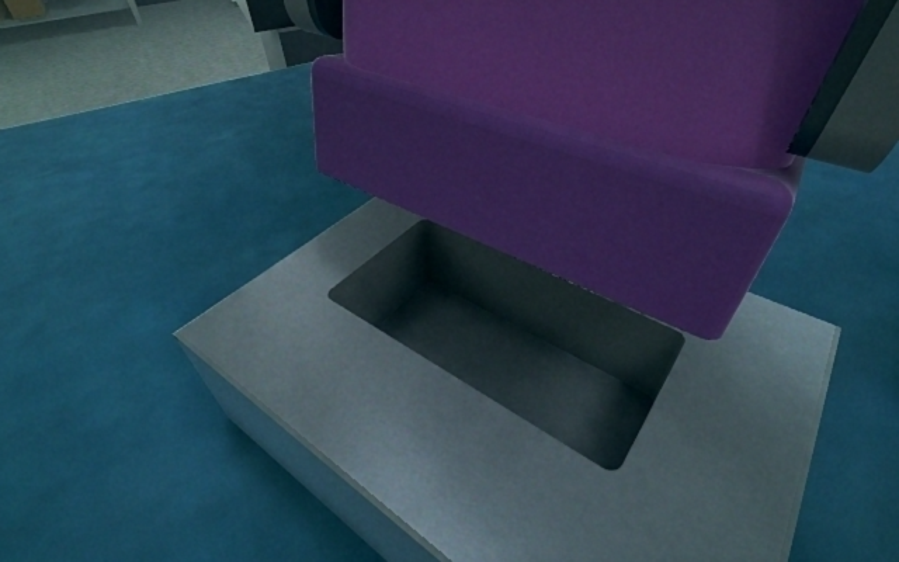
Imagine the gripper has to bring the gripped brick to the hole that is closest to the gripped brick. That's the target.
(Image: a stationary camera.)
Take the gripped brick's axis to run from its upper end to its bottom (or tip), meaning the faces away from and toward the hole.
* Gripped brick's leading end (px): [525, 205]
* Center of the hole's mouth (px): [496, 314]
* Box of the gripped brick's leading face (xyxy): [310, 133, 757, 347]
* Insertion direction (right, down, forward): [0.02, 0.72, 0.70]
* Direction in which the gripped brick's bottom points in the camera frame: [-0.10, 0.82, 0.56]
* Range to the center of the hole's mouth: 10.1 cm
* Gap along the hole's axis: 2.98 cm
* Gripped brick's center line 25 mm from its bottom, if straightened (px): [542, 40]
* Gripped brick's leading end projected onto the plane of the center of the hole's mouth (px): [512, 325]

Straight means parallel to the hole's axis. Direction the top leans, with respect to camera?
Away from the camera.

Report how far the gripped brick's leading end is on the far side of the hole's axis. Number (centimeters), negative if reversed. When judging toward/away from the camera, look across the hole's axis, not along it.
-0.25

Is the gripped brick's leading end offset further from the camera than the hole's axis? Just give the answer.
No

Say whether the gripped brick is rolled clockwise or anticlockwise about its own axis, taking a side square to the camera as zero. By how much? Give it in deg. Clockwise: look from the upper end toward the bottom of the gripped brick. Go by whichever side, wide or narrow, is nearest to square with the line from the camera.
Clockwise, 24 degrees

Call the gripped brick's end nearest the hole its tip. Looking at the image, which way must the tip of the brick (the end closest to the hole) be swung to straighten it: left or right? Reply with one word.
right

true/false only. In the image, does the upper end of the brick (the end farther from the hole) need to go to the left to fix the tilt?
true

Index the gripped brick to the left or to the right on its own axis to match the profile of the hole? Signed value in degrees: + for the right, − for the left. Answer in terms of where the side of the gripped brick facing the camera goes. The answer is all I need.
-1

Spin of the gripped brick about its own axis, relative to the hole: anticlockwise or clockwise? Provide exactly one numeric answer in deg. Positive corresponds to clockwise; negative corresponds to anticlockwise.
-1

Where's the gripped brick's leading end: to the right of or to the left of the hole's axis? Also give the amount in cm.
Right, 0.36 cm
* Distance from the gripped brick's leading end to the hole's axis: 0.44 cm
